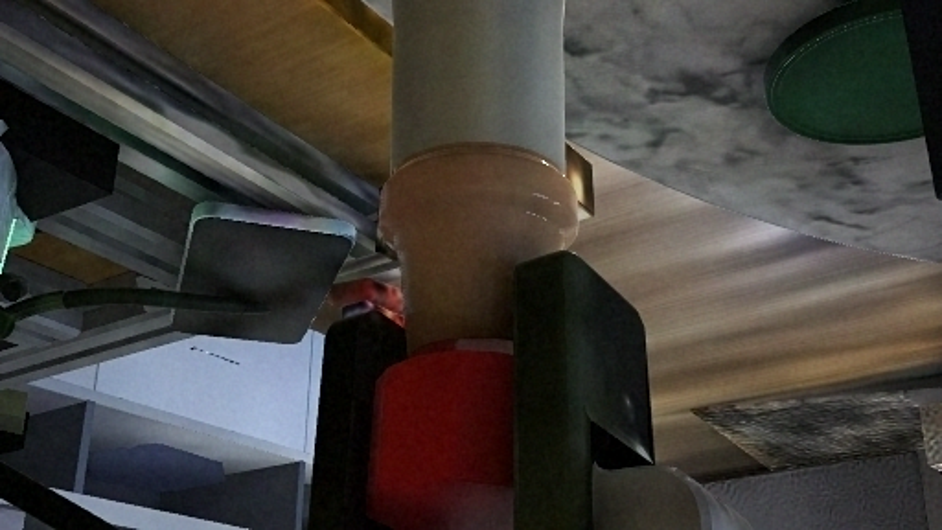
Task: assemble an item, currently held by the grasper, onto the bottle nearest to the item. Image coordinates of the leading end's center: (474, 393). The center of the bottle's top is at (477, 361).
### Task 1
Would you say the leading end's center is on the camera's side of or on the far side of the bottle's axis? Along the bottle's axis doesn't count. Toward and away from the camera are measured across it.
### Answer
camera's side
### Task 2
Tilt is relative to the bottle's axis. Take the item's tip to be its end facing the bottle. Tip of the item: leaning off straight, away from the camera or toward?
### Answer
Away
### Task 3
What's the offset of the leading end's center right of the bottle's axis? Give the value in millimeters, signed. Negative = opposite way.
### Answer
-0.4
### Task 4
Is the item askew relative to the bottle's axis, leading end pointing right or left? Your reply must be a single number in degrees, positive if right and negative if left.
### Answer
1
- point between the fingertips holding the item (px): (487, 316)
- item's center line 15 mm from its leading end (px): (471, 514)
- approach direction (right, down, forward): [0.01, -0.92, 0.40]
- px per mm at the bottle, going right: 8.0
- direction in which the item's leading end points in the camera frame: [0.03, -0.87, 0.50]
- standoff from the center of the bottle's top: 5.3 mm
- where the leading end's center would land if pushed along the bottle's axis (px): (474, 351)
